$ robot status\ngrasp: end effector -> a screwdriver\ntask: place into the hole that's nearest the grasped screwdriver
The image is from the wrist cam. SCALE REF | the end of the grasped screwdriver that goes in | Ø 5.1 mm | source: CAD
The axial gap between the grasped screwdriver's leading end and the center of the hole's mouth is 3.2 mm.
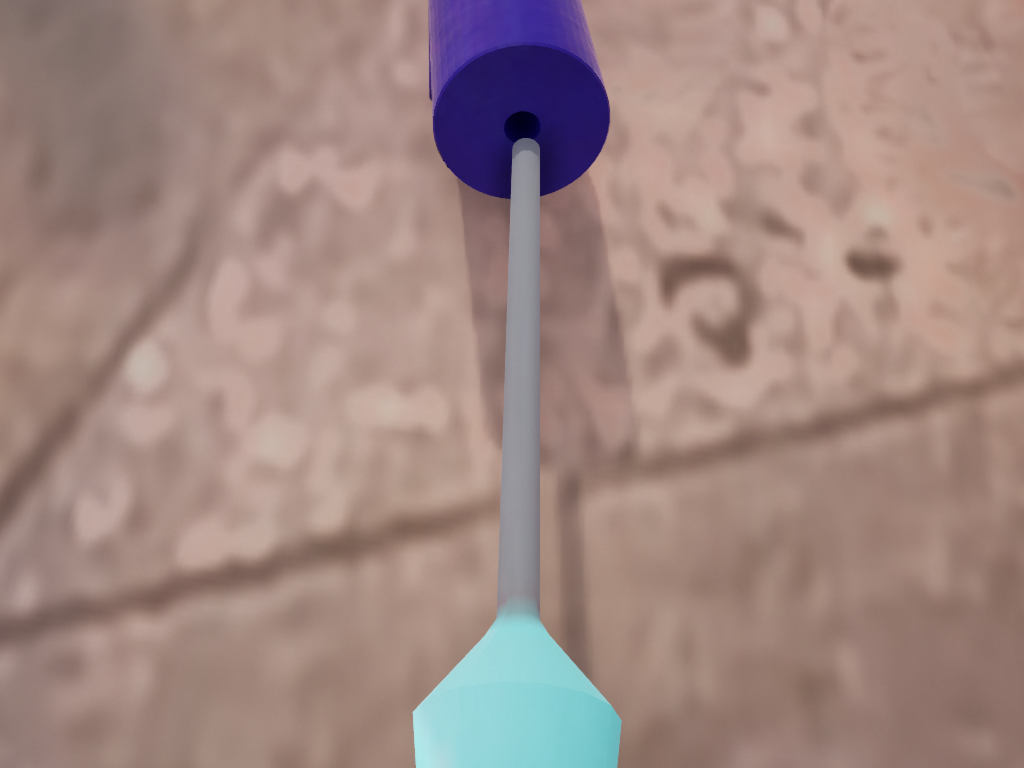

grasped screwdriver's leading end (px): [526, 149]
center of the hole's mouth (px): [522, 127]
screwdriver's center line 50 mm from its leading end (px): [522, 344]
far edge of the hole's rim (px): [524, 143]
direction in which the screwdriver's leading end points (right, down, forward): [0.02, -0.76, 0.65]
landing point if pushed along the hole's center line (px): [524, 140]
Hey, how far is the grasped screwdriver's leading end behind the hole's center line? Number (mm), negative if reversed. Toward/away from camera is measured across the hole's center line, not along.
3
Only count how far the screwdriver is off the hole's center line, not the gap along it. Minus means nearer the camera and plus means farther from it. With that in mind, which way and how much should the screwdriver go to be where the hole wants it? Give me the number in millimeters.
-3 mm
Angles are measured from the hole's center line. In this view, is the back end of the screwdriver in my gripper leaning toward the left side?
Yes
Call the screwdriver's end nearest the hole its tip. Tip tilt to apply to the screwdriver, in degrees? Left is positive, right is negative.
+6°
